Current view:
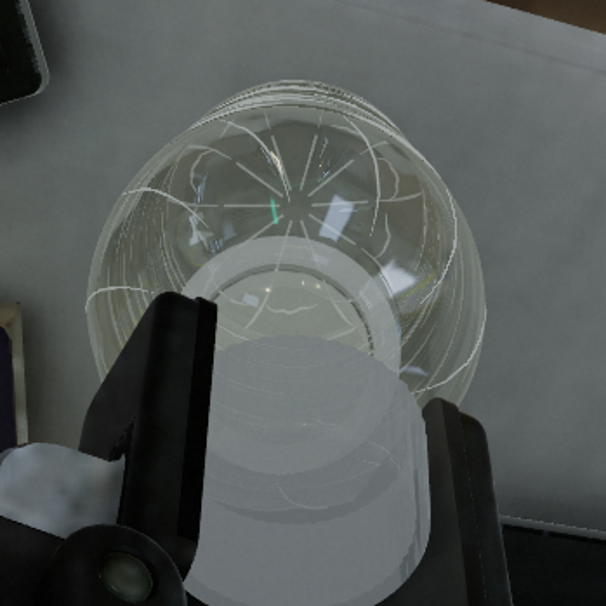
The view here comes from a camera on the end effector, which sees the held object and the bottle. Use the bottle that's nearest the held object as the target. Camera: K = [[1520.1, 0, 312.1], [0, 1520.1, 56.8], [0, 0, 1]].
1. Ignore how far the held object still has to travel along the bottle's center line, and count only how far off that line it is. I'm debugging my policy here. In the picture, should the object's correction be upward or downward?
Upward
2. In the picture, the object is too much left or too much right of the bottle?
Too much right
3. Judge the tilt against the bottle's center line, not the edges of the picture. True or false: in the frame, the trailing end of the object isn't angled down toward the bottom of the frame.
False
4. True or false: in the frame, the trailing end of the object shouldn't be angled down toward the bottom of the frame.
True
